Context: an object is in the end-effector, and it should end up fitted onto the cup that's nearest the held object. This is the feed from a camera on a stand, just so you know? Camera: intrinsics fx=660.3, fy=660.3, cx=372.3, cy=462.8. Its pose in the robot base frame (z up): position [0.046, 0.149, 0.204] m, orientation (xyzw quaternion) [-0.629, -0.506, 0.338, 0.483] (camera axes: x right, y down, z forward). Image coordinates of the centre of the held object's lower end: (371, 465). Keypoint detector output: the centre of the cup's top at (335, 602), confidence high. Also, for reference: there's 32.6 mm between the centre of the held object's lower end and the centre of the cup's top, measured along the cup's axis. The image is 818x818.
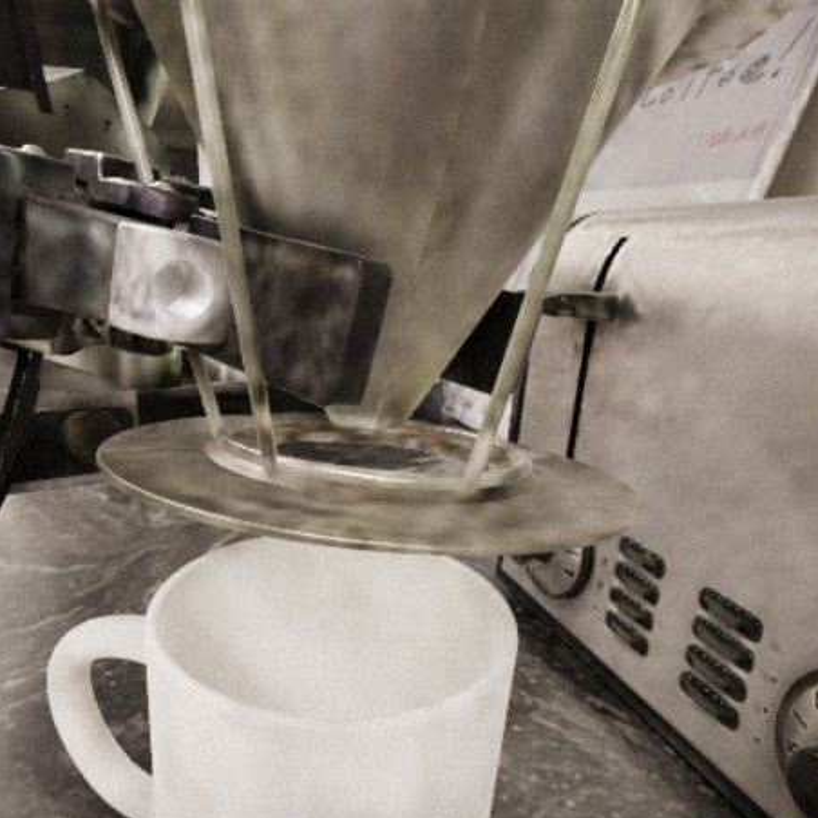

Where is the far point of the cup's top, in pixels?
(342, 529)
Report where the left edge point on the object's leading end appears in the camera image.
(115, 441)
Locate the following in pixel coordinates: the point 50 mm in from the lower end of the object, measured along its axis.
(398, 197)
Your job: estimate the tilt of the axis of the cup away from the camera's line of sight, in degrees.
60°
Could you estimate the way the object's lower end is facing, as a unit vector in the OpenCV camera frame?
[-0.10, 0.97, 0.21]
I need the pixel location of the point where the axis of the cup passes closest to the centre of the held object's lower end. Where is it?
(342, 459)
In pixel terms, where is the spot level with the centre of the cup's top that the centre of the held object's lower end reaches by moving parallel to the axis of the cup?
(362, 611)
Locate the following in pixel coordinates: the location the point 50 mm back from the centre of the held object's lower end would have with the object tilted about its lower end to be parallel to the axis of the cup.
(389, 193)
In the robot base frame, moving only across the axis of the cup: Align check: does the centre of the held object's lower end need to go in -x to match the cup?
Yes
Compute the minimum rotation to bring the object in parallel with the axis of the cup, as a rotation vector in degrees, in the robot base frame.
[3, 5, 0]
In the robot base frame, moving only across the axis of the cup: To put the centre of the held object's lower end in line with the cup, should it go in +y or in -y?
-y
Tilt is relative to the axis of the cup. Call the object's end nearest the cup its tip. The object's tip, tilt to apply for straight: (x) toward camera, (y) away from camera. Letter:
y
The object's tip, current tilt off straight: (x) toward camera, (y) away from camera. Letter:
x
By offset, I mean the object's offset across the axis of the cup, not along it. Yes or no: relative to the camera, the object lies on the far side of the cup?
No
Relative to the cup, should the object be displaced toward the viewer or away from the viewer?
Away from the viewer
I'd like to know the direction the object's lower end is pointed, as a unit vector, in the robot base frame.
[0.08, -0.06, -0.99]
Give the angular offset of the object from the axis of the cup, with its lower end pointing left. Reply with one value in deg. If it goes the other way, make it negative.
2
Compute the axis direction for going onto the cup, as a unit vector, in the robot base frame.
[0.00, 0.00, -1.00]
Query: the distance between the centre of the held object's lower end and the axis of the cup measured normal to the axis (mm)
6.6 mm
